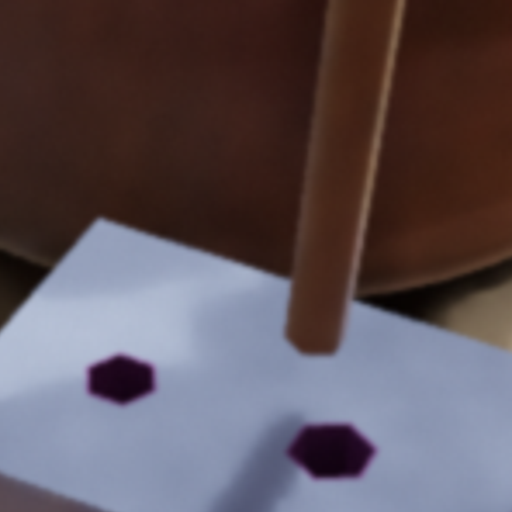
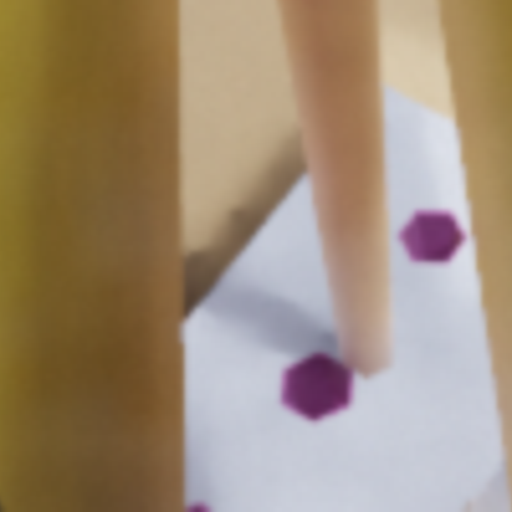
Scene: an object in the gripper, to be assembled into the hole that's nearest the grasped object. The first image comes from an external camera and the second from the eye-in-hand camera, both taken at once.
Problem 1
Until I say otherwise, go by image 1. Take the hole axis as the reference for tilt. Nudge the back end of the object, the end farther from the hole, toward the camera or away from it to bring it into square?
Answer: Toward the camera
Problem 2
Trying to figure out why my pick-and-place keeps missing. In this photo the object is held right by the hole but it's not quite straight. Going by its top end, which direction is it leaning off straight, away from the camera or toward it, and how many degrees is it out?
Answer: Away from the camera, 2.7°
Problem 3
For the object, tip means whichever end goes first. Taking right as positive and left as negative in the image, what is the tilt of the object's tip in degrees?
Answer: -4.2°
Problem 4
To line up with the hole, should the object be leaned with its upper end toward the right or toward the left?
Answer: Its upper end should be leaned toward the left.
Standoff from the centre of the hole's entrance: 7.5 mm
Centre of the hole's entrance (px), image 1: [332, 451]
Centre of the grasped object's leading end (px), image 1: [314, 337]
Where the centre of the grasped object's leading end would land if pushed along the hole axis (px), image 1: [310, 410]
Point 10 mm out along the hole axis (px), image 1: [338, 353]
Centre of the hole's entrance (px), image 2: [317, 387]
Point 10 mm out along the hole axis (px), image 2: [309, 356]
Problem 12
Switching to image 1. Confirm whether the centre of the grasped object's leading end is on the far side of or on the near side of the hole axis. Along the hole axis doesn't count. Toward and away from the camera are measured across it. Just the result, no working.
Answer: Far side
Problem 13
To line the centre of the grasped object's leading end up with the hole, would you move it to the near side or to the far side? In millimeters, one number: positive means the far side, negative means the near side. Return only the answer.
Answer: -4.5
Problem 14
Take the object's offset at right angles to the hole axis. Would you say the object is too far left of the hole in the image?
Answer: Yes
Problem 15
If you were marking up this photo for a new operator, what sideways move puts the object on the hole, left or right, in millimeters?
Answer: Right, 1.9 mm
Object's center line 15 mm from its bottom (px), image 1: [339, 176]
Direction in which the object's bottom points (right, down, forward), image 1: [-0.14, 0.76, 0.64]
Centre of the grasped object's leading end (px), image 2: [368, 354]
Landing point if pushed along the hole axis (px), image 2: [372, 377]
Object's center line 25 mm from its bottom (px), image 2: [361, 290]
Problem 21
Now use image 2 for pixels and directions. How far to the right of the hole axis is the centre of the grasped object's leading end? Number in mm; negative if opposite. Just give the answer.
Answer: 4.9
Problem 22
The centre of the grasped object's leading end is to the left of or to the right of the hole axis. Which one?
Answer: Right
